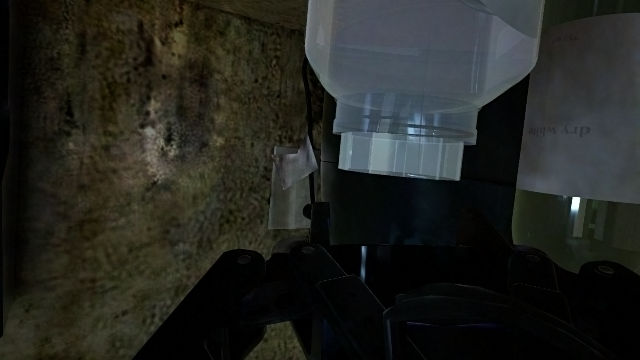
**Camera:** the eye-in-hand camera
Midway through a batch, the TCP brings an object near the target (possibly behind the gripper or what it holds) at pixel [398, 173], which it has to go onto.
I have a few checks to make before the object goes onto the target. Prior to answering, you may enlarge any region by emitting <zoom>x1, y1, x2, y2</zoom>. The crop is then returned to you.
<zoom>310, 90, 580, 360</zoom>
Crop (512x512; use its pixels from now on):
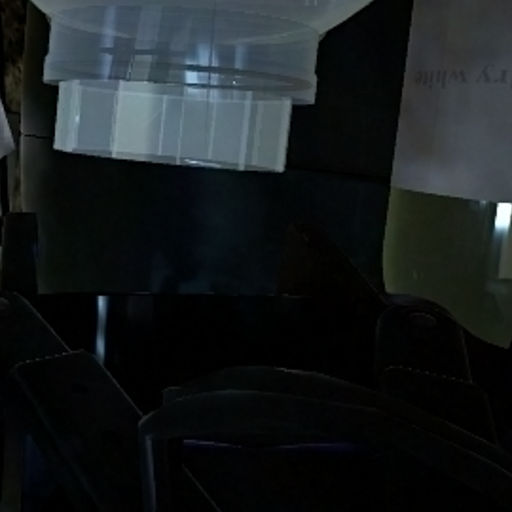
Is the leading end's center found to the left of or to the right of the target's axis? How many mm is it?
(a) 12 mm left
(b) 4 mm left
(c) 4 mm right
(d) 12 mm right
c
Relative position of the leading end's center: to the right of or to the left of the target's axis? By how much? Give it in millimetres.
right, 4 mm
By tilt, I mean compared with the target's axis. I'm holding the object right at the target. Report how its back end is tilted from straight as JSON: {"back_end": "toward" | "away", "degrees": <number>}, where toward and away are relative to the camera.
{"back_end": "toward", "degrees": 13}
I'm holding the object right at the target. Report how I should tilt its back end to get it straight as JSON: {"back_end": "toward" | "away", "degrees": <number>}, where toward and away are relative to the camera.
{"back_end": "away", "degrees": 13}
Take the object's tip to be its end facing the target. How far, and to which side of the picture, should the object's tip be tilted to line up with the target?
7° to the right
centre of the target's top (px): (167, 159)
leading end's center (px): (171, 295)
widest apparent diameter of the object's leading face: 286 px
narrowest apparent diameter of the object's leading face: 5 px
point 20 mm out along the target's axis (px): (157, 250)
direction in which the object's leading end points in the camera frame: [0.02, -0.98, 0.18]
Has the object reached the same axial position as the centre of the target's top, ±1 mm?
no
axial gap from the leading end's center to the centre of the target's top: 27 mm
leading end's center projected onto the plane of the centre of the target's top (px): (185, 163)
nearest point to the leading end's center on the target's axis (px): (154, 280)
